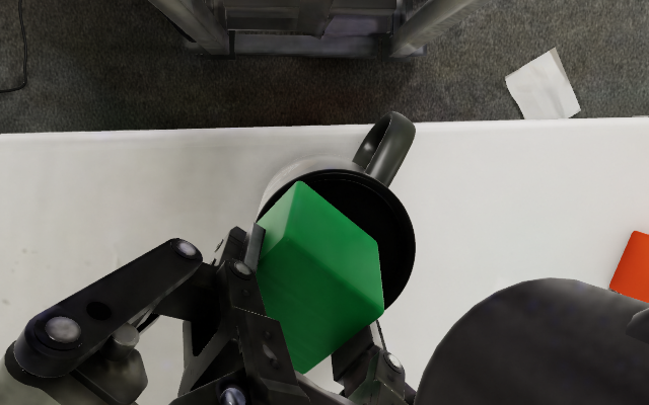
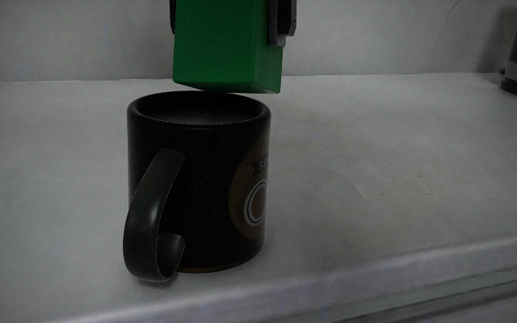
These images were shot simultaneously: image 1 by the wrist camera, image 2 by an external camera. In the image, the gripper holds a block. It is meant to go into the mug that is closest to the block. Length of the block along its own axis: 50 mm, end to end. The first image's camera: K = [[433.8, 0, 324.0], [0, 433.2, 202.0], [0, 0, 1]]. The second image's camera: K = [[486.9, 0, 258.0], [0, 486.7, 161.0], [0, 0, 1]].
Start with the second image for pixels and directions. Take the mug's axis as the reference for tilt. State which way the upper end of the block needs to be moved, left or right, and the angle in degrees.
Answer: Left, 2 degrees
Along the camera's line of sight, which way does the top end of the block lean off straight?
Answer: Away from the camera
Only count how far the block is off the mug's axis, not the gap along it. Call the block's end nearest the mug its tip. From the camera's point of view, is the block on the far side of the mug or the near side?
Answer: The near side
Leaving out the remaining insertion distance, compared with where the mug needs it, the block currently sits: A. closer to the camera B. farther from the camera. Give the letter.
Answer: A
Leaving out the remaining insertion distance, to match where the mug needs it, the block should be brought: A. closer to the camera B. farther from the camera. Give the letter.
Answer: B
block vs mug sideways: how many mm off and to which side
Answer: 16.8 mm, right
